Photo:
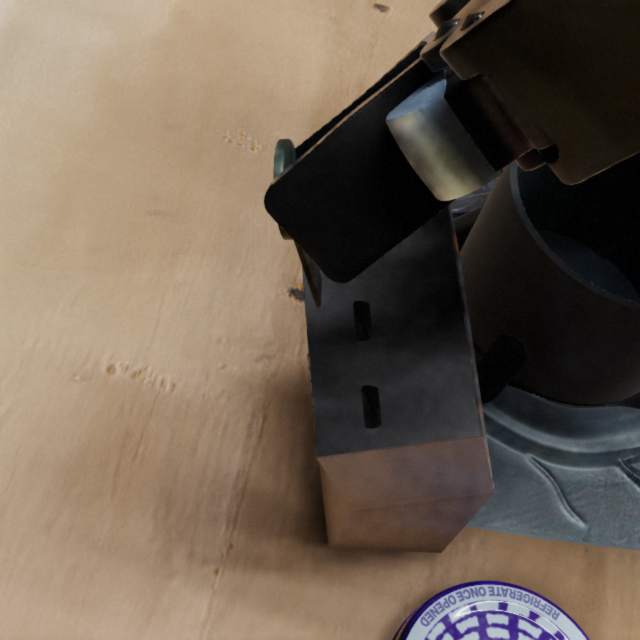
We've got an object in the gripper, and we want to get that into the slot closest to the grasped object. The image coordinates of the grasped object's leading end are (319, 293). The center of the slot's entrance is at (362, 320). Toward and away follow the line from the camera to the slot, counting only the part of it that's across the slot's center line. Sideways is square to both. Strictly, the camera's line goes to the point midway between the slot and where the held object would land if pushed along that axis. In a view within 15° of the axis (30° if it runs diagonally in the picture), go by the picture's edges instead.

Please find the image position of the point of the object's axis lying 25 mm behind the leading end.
(303, 240)
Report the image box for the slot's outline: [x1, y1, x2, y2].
[353, 300, 372, 341]
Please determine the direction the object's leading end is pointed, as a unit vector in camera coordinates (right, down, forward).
[0.13, 0.40, 0.91]
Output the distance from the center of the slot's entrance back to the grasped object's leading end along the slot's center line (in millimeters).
19.9 mm
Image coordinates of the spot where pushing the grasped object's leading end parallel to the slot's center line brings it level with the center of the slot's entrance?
(335, 327)
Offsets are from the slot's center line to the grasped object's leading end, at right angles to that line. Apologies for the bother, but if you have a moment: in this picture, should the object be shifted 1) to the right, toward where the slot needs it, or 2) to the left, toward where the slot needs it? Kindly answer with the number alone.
1
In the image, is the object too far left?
Yes
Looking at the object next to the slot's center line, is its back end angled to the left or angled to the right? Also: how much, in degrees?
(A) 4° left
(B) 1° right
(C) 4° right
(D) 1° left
C
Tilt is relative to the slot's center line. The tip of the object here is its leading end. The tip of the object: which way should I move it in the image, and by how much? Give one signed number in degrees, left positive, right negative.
-4°
